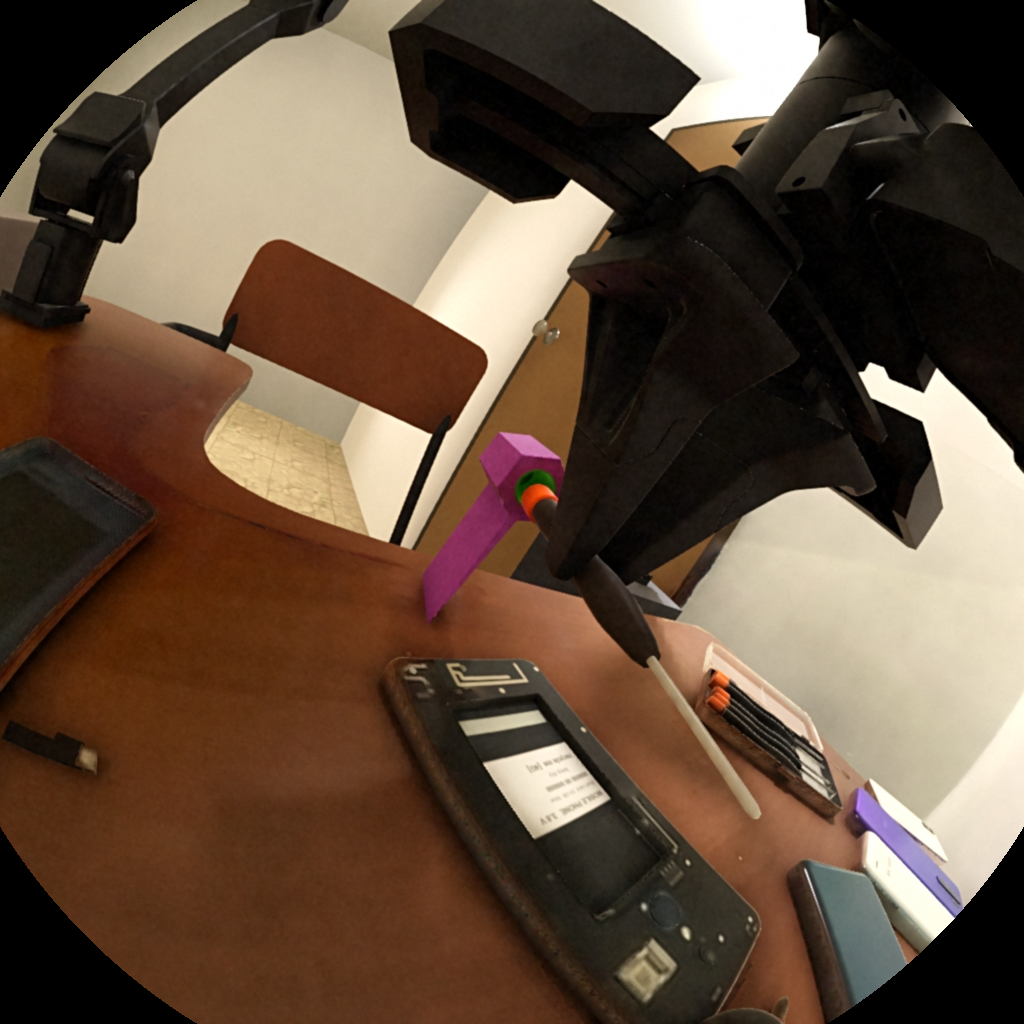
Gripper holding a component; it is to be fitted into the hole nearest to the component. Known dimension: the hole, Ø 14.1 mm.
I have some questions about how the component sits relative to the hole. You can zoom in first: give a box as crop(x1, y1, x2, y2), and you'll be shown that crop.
crop(490, 440, 590, 540)
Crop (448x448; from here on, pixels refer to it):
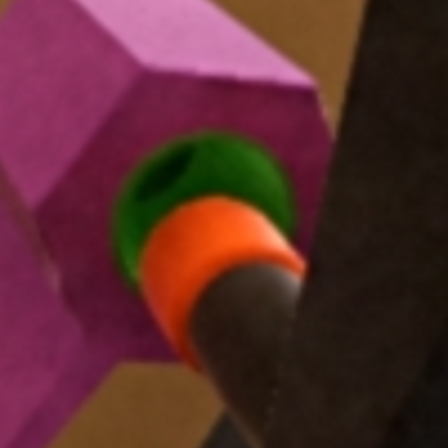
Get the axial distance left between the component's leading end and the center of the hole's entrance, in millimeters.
0.4
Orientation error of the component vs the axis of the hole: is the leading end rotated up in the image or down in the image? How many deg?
1° up
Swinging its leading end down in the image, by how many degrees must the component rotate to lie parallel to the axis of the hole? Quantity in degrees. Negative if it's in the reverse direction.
+1
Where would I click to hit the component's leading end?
(205, 260)
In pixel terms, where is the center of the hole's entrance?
(205, 224)
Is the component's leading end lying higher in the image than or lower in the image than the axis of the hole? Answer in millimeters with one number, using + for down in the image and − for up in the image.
+2.9
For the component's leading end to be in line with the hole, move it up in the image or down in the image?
Up
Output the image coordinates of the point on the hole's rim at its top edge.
(207, 139)
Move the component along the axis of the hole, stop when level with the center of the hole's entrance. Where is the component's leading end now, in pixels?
(204, 258)
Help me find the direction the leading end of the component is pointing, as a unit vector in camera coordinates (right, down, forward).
[-0.22, -0.40, 0.89]
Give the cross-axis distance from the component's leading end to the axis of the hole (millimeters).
2.9
